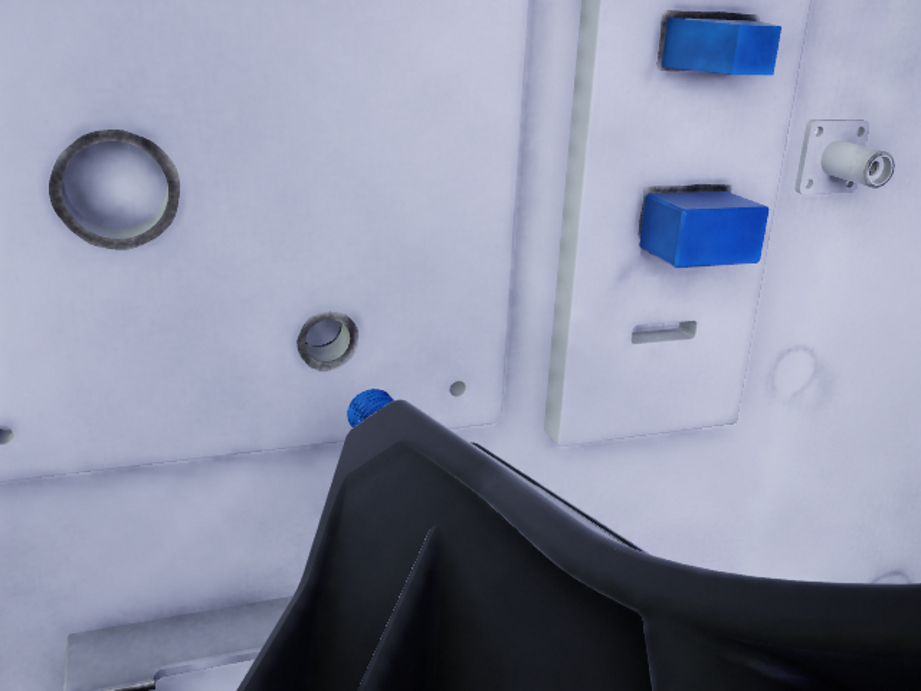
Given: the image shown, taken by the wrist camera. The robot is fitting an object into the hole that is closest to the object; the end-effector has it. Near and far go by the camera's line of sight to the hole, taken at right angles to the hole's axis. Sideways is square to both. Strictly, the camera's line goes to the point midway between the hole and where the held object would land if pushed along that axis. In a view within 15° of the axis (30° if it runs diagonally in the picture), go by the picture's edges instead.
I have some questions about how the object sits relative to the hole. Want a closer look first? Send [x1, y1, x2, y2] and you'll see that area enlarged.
[230, 280, 420, 470]
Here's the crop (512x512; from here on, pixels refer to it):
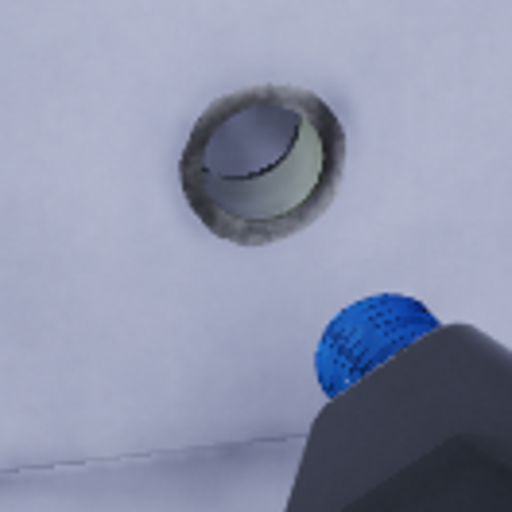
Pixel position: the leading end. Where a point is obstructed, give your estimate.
(376, 351)
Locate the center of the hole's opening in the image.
(263, 164)
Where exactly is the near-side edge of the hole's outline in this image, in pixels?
(235, 114)
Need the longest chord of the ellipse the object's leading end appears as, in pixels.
133
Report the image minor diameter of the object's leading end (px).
115
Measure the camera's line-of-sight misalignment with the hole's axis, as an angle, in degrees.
24
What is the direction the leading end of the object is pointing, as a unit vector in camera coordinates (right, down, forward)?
[-0.40, -0.30, 0.87]
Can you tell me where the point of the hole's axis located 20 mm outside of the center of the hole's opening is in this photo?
(323, 270)
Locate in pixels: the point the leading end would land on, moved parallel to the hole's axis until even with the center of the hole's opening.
(258, 142)
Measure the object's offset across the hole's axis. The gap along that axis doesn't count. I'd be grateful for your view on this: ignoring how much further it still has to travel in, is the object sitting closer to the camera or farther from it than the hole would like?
closer
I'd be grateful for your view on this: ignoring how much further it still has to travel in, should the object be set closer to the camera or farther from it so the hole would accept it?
farther
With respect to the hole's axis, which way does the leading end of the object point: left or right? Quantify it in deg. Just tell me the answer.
5° left
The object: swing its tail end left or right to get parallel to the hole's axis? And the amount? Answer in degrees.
5° left
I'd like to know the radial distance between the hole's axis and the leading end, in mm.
1.8
